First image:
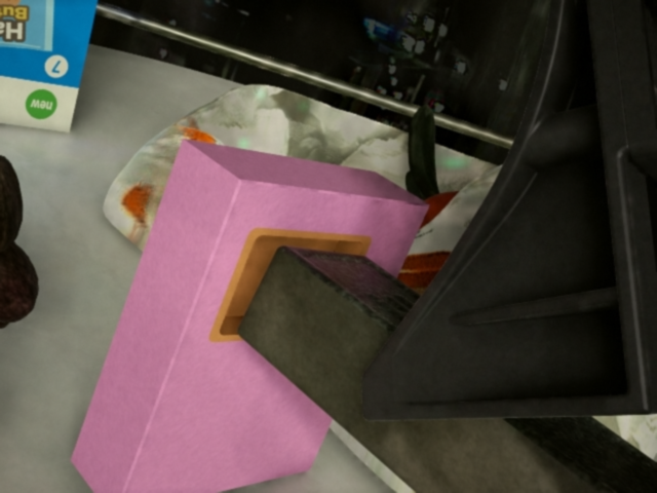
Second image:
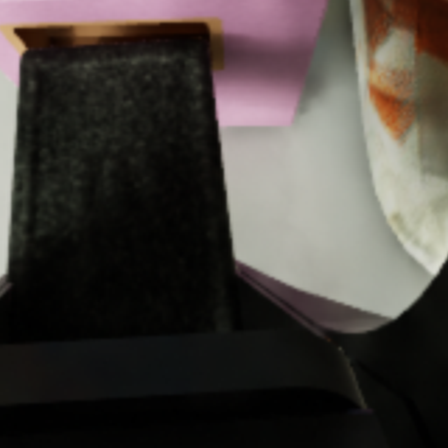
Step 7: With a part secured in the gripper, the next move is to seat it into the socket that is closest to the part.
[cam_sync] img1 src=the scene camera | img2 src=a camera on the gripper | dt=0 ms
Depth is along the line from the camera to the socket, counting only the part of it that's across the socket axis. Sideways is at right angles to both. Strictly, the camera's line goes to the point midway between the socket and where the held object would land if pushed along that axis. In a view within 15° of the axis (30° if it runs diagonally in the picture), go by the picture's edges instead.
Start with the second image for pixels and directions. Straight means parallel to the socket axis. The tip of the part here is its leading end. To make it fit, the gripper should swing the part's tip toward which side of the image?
Right
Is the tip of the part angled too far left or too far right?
Too far left
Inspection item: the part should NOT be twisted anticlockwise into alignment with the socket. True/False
False
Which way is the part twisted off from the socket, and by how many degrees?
Clockwise, 5°
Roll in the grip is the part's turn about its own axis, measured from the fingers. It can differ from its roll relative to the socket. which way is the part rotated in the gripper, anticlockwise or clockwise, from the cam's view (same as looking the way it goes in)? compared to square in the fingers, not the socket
anticlockwise
